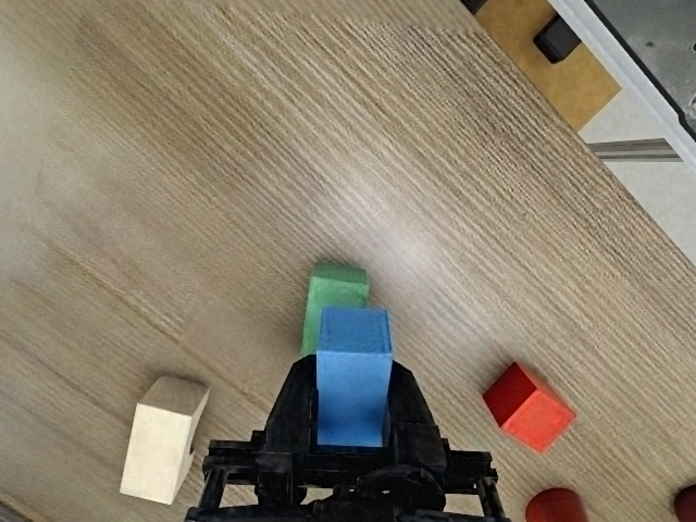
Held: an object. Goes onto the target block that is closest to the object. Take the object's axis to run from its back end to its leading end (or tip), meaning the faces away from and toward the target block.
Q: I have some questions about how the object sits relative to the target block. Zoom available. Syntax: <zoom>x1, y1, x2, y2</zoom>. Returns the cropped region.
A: <zoom>220, 230, 460, 470</zoom>
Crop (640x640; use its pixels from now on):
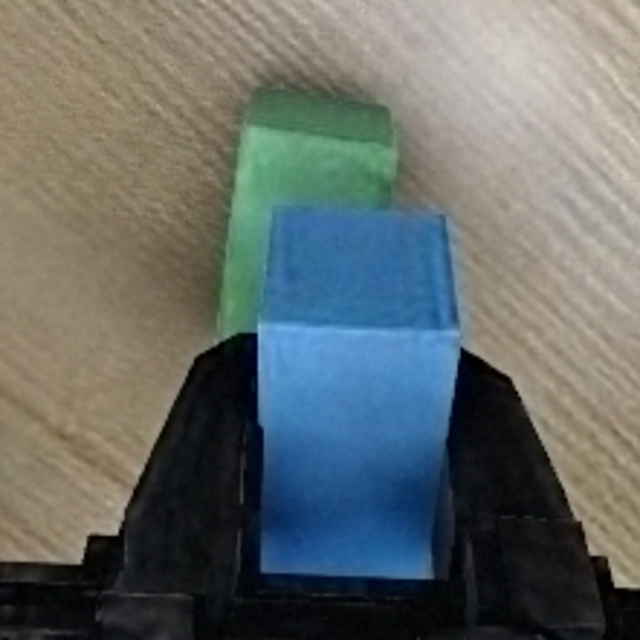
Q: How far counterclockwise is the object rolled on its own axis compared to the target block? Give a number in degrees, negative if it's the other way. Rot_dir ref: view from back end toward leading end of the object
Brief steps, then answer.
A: Across its leading end, its midline runs from [267, 340] to [429, 348]
Matched to the target block, that would run from [268, 334] to [428, 354]
So it's rolled about 5° counterclockwise
Final answer: +5
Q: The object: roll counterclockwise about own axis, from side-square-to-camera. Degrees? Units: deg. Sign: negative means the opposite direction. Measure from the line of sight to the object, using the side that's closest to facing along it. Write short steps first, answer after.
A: Across its leading end, its midline runs from [267, 340] to [429, 348]
Square to the camera, that would run from [267, 343] to [430, 345]
So it's rolled about 3° clockwise
Final answer: -3
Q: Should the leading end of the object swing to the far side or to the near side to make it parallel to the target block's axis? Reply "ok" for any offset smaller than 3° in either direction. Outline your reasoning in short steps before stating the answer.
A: If it were straight, the object would be seen about 28° from end-on
It's seen about 42° from end-on
Its back end leans 42 - 28 = 14° to the far side, so its leading end points to the near side
Final answer: Far side
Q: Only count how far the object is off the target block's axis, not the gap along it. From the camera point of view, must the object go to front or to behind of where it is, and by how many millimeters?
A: To front, 4.0 mm
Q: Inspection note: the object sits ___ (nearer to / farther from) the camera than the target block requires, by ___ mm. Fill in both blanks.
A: Farther from, 4.0 mm
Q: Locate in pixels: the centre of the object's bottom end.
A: [348, 344]
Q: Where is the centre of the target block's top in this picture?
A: [299, 281]
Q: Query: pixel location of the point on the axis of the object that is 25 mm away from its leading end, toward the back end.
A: [347, 458]
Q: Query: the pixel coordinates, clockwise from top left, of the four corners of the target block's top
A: [241, 123], [402, 146], [354, 428], [204, 408]
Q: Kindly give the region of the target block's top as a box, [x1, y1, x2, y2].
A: [204, 123, 402, 428]
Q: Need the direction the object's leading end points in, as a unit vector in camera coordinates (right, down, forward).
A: [0.01, -0.48, 0.88]
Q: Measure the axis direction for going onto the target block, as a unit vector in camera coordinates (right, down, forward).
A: [0.00, -0.24, 0.97]
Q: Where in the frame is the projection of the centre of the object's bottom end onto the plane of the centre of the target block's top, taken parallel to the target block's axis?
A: [347, 302]
